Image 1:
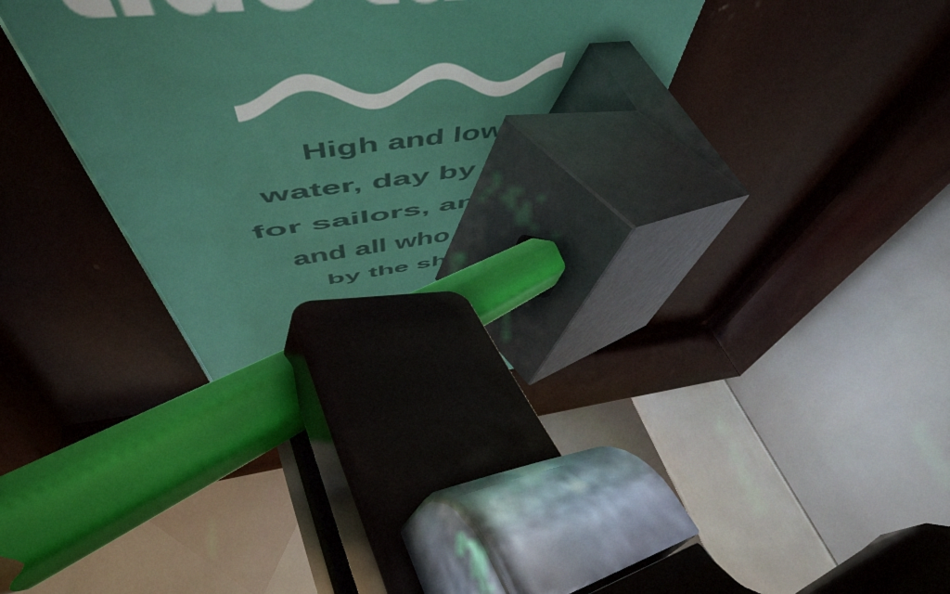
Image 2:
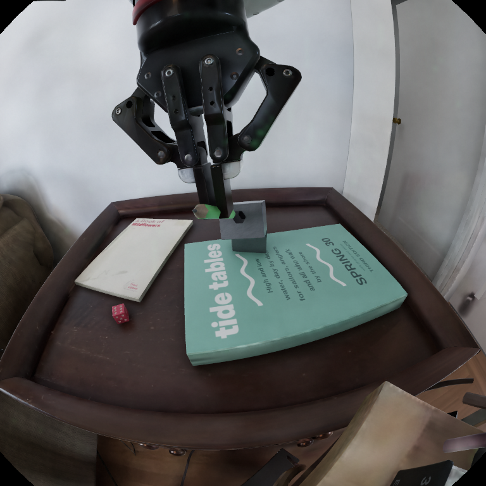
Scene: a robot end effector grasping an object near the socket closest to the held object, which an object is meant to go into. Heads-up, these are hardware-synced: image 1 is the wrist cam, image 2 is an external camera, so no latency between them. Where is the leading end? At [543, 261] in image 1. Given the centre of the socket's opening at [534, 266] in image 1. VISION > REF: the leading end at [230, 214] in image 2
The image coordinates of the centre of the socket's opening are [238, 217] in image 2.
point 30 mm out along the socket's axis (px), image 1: [407, 305]
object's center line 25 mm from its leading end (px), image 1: [446, 311]
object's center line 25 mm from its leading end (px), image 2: [223, 213]
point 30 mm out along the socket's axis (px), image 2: [232, 221]
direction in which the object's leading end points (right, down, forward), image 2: [0.16, -0.11, 0.98]
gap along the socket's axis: 5.5 mm
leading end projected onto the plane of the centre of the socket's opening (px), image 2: [232, 213]
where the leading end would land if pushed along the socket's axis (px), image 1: [562, 255]
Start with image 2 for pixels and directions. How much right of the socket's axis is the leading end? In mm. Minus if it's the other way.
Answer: -6.4
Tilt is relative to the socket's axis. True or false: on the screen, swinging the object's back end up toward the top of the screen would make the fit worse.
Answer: True
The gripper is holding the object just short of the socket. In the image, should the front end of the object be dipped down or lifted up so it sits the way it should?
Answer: up
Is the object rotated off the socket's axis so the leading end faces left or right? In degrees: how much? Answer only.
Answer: 0.3° right
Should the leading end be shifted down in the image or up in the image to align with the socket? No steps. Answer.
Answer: down
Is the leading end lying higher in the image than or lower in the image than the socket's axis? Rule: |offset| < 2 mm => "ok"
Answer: higher
